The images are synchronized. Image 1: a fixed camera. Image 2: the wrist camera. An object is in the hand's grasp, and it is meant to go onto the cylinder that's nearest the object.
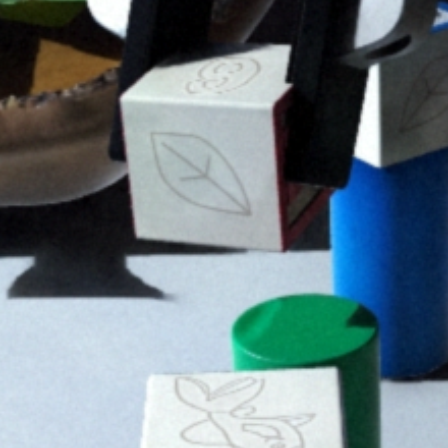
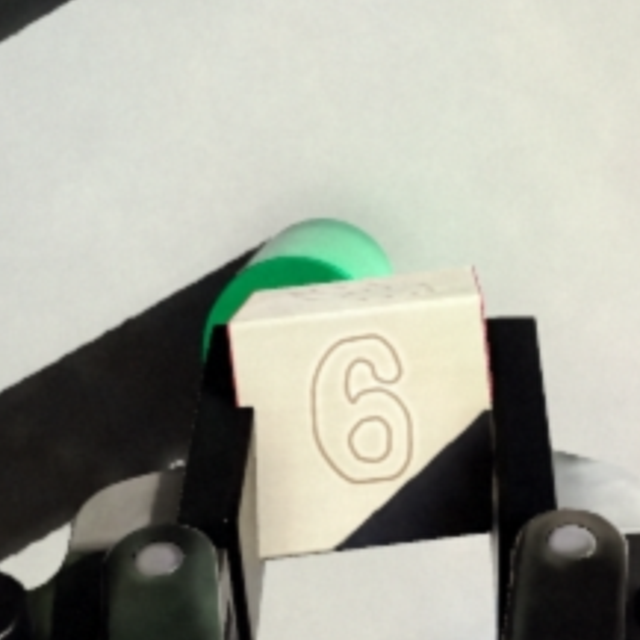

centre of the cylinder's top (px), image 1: (304, 326)
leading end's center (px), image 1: (238, 214)
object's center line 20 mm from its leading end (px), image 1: (230, 120)
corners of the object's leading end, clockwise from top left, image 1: (195, 177), (339, 189), (285, 256), (135, 240)
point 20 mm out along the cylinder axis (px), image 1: (302, 234)
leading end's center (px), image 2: (375, 382)
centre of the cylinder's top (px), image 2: (292, 351)
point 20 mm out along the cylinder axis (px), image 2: (278, 379)
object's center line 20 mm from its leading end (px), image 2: (370, 412)
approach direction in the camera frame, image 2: [-0.04, -0.14, 0.99]
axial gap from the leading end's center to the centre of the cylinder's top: 22.1 mm
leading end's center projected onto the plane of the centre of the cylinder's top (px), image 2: (381, 349)
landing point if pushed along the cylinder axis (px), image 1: (242, 313)
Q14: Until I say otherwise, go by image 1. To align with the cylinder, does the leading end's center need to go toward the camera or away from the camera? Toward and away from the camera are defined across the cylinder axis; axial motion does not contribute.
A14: toward
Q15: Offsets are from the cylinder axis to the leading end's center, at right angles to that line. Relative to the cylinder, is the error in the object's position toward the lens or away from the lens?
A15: Away from the lens
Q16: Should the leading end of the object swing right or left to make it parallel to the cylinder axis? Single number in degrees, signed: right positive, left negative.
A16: -1
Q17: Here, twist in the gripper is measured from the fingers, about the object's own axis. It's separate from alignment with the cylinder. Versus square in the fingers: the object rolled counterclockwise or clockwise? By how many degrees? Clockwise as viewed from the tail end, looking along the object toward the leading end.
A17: 5 degrees counterclockwise
